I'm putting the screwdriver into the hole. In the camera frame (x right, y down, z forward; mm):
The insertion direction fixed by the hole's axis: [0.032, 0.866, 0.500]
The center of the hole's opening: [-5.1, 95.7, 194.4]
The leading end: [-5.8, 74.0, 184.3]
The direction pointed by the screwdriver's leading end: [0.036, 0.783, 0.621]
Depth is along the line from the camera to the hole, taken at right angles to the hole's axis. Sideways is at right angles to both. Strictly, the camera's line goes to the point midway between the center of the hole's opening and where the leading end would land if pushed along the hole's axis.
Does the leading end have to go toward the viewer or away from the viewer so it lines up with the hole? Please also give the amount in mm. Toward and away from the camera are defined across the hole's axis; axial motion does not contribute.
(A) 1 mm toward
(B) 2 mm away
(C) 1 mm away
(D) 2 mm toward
D

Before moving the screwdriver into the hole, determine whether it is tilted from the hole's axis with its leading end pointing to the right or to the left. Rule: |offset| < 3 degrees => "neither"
neither

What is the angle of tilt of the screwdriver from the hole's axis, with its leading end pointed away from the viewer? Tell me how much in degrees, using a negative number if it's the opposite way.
8.4
